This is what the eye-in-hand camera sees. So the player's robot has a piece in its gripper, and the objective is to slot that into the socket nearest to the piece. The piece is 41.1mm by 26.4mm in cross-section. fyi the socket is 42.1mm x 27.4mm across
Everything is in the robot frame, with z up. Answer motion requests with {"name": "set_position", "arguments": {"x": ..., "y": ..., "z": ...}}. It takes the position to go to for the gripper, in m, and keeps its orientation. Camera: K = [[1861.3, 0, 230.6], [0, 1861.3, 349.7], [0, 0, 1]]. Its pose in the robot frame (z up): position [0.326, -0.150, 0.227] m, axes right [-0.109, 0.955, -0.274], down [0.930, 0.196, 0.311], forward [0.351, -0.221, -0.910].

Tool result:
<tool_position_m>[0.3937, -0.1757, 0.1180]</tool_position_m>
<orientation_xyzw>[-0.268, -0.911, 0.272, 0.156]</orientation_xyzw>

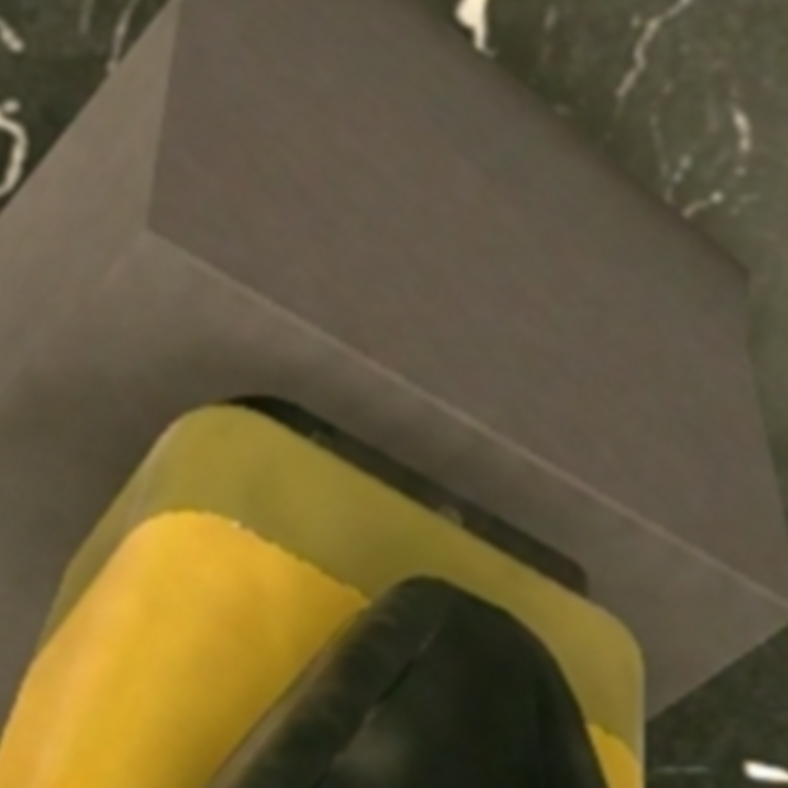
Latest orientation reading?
[-0.268, -0.911, 0.272, 0.156]
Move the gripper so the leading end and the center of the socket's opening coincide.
{"name": "set_position", "arguments": {"x": 0.4065, "y": -0.1788, "z": 0.1089}}
